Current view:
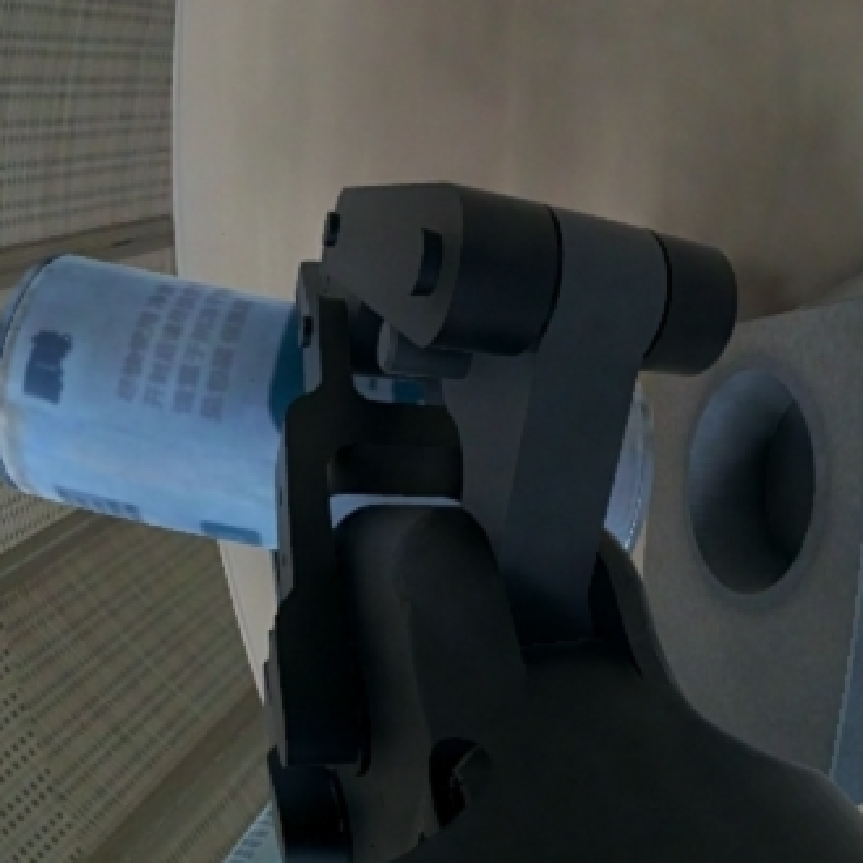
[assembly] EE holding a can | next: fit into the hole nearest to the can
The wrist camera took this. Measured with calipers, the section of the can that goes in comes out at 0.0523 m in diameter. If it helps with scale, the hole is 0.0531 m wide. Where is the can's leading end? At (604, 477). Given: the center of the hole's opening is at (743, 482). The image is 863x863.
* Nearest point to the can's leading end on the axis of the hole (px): (628, 479)
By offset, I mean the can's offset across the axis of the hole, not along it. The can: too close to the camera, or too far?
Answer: Too far
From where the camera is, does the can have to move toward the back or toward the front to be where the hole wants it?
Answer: front
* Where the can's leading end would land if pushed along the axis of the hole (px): (712, 480)
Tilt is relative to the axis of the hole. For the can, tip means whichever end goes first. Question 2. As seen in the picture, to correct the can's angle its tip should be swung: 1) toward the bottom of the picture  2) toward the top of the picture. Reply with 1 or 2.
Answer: 2
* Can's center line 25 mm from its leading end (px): (502, 463)
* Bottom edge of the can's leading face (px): (591, 583)
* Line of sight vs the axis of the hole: 56 degrees
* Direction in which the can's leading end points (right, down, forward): [0.93, 0.19, 0.33]
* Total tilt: 5 degrees
